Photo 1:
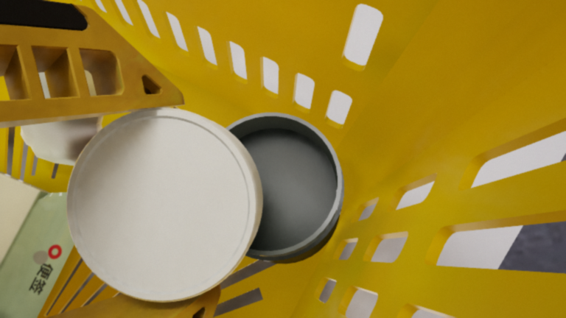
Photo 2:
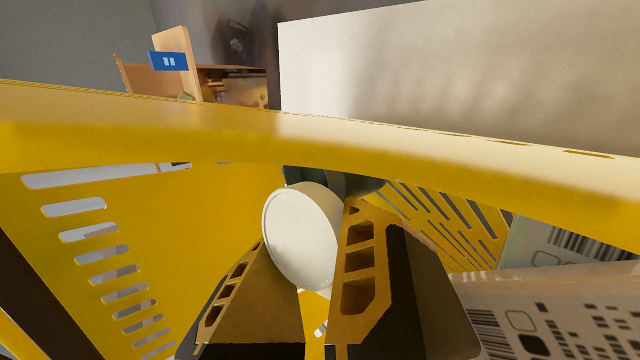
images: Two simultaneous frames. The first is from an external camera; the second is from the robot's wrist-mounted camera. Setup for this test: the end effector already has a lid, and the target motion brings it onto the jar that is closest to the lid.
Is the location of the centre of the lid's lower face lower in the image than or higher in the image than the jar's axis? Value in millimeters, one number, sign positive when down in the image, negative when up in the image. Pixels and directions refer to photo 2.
28
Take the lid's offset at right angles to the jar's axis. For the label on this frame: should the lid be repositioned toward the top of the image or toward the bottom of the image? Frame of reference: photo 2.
Top
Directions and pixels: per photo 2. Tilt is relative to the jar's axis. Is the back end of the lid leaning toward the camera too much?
Yes
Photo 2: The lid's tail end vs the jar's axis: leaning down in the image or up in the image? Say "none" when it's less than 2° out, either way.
none
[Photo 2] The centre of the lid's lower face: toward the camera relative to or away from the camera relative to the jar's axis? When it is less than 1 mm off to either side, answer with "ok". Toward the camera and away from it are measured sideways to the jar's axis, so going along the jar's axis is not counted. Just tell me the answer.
Toward
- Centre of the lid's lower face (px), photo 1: x=176, y=200
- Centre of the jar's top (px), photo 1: x=268, y=180
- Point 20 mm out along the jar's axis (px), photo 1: x=259, y=165
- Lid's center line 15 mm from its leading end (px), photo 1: x=160, y=205
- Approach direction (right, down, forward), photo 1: [0.09, 0.26, 0.96]
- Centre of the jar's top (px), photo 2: x=303, y=180
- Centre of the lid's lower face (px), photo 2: x=313, y=229
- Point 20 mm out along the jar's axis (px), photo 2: x=274, y=190
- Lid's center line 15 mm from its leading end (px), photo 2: x=294, y=240
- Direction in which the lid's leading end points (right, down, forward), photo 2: [0.62, -0.18, 0.77]
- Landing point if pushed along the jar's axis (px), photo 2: x=326, y=222
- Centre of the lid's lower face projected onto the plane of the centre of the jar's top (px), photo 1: x=185, y=204
